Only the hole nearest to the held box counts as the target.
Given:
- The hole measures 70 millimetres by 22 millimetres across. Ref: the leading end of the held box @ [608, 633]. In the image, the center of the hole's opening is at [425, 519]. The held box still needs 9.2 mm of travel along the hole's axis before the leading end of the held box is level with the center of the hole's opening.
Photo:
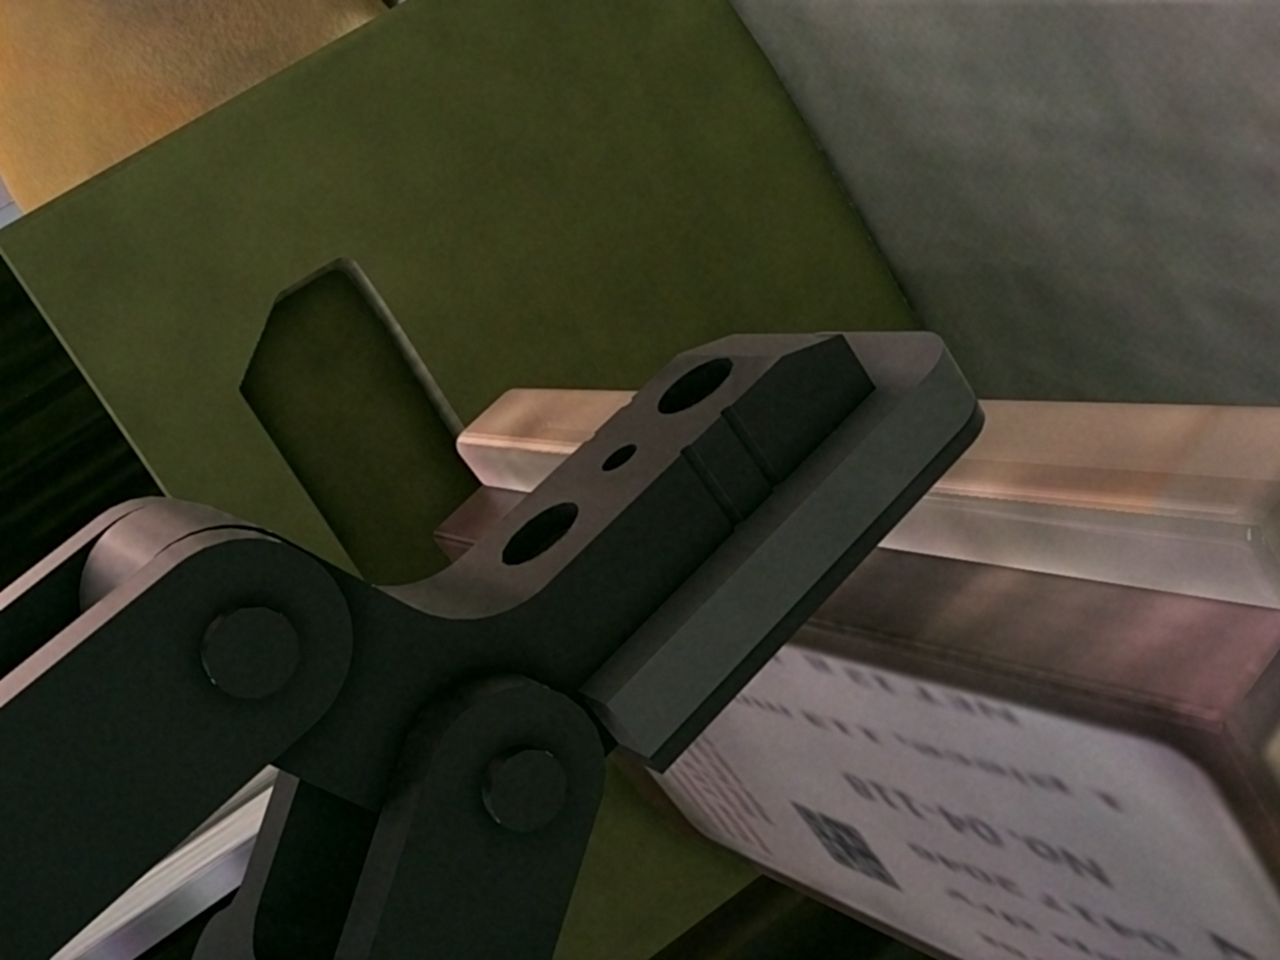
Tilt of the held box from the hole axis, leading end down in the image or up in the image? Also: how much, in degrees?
up, 1°
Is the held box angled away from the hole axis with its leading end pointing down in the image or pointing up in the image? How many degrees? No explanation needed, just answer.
up, 1°
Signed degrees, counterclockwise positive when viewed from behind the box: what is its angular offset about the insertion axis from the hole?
+8
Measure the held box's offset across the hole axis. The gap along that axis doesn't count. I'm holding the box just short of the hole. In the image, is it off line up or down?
down
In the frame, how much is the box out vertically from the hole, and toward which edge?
14.8 mm, toward the bottom edge
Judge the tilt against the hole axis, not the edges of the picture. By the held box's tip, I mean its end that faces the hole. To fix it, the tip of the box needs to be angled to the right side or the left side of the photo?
It needs to be angled to the right side.
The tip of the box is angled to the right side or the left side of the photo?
It is angled to the left side.
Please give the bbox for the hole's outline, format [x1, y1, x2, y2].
[243, 257, 614, 732]
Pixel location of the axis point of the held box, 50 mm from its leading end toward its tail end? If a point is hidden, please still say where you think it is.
[850, 704]
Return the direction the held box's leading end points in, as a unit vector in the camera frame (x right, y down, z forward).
[-0.51, -0.06, 0.86]
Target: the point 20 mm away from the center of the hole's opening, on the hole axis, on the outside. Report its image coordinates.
[445, 529]
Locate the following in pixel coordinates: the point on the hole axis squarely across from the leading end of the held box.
[433, 523]
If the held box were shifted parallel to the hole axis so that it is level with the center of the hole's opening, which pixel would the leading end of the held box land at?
[592, 624]
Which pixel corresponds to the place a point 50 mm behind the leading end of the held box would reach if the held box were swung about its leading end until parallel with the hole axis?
[731, 702]
